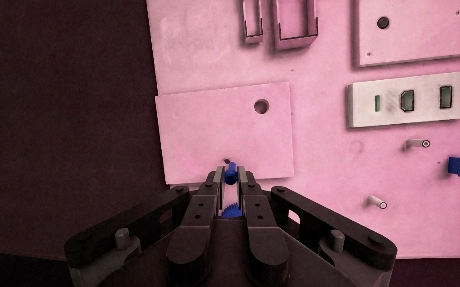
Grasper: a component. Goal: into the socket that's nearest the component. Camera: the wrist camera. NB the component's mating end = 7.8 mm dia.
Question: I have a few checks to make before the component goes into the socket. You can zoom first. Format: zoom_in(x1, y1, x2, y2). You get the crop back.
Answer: zoom_in(170, 120, 270, 220)
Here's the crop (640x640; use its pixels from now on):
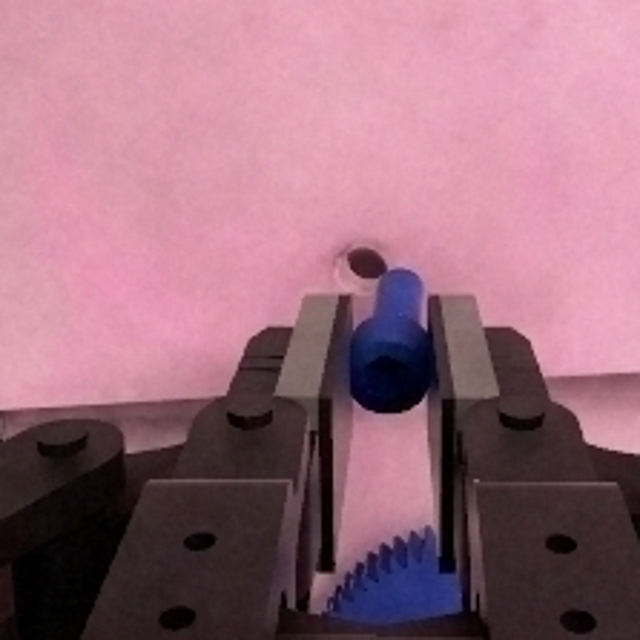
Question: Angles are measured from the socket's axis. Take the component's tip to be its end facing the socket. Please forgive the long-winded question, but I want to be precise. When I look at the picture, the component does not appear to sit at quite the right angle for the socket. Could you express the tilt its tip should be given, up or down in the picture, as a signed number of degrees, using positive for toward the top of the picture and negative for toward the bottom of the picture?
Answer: -14.7°
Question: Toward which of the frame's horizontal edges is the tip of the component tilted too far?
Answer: Toward the top edge
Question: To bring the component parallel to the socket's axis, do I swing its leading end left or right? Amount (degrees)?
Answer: Left, 0.6°
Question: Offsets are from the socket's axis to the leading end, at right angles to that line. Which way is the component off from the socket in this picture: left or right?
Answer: right
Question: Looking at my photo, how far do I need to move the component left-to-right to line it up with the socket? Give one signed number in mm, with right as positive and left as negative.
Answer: -7.8 mm
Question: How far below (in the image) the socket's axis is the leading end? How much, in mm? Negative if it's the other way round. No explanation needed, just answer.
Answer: -0.8
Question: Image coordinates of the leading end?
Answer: (400, 287)
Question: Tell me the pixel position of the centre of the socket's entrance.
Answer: (362, 272)
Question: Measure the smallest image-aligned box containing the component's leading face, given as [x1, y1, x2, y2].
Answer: [377, 266, 424, 308]
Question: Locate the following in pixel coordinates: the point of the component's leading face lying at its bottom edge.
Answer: (401, 309)
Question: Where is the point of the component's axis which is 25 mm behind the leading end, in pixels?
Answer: (387, 371)
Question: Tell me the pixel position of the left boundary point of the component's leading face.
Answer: (377, 287)
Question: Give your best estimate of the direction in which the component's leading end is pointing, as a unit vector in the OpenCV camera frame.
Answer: [0.09, -0.35, 0.93]
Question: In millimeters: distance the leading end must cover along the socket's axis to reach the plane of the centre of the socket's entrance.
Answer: Can't tell exactly from nearly end-on: probably 8 to 28 mm. A look from the side would settle it.
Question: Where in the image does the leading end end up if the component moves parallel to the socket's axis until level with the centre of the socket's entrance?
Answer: (406, 268)
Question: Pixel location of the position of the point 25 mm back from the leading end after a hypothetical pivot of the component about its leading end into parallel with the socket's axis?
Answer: (389, 329)
